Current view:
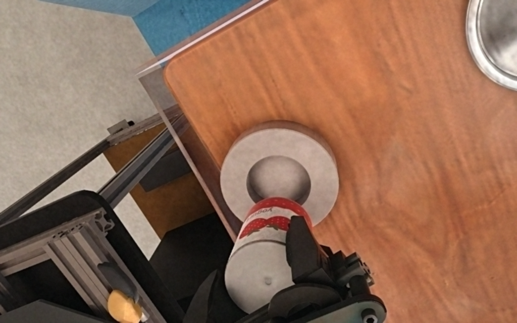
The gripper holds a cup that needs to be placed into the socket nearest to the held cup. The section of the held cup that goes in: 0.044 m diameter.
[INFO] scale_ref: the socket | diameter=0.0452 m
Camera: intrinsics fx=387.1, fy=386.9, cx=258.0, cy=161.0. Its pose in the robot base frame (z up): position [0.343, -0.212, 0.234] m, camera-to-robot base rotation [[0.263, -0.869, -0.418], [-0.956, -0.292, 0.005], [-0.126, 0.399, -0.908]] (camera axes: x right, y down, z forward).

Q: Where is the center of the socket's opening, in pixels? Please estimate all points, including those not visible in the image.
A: (278, 185)

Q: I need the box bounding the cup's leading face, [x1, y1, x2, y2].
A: [244, 196, 312, 258]

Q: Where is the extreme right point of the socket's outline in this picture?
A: (310, 190)

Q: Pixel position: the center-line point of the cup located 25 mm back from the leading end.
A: (274, 247)

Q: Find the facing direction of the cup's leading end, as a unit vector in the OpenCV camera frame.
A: [0.13, -0.28, 0.95]

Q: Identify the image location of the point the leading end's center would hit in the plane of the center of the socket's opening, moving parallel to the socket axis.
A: (281, 204)

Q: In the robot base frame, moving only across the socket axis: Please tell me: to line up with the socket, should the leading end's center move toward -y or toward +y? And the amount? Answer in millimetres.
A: 6.6 mm +y

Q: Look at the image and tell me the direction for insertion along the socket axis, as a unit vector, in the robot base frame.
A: [0.00, 0.00, -1.00]

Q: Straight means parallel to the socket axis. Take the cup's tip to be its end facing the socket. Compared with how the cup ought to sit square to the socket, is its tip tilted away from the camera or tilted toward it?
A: Away from the camera

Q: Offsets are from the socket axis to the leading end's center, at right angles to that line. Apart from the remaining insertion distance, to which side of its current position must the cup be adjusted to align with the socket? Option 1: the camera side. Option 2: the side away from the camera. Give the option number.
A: 1

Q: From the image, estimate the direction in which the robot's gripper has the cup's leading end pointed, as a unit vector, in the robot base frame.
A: [-0.12, -0.04, -0.99]

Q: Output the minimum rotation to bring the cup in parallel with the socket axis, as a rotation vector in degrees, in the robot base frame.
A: [2, -7, 0]

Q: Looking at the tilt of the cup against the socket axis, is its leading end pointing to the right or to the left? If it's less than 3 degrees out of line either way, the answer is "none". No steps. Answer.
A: none

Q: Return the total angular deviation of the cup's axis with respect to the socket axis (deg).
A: 7
